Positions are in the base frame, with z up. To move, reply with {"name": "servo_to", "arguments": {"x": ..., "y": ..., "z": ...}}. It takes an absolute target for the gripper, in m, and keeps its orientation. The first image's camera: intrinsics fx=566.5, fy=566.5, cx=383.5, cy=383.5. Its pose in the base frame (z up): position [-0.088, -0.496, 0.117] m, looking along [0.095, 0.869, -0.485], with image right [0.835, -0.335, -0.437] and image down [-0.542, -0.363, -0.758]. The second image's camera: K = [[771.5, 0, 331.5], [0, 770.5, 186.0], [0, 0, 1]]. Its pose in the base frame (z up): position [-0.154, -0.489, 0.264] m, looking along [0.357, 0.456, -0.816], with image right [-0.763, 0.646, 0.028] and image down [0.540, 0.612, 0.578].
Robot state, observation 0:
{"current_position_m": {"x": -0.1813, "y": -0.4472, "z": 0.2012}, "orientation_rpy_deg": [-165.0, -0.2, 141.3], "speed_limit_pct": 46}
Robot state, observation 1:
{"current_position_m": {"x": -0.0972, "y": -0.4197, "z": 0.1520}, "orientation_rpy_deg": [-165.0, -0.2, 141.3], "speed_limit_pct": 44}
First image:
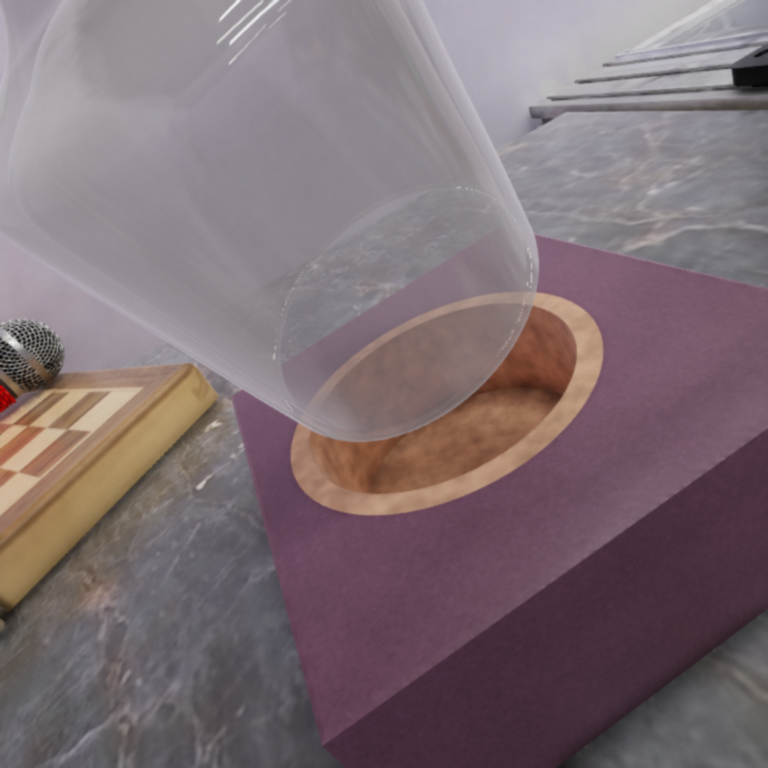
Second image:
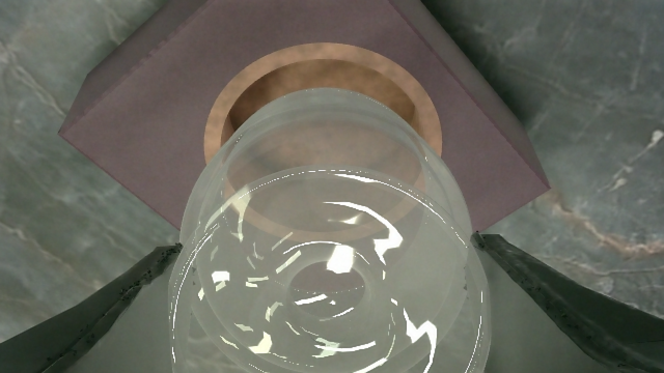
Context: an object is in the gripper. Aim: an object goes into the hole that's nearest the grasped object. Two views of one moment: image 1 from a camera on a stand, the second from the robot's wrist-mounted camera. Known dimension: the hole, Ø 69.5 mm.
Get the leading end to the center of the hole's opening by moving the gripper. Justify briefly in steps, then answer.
Now at {"x": -0.0972, "y": -0.4197, "z": 0.1520}
Move by {"x": -0.0004, "y": -0.0007, "z": -0.0241}
x: -0.0972 - 0.0004 = -0.0976
y: -0.4197 - 0.0007 = -0.4204
z: 0.1520 - 0.0241 = 0.1279
=> {"name": "servo_to", "arguments": {"x": -0.0976, "y": -0.4204, "z": 0.1279}}
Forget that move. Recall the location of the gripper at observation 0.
{"x": -0.1813, "y": -0.4472, "z": 0.2012}
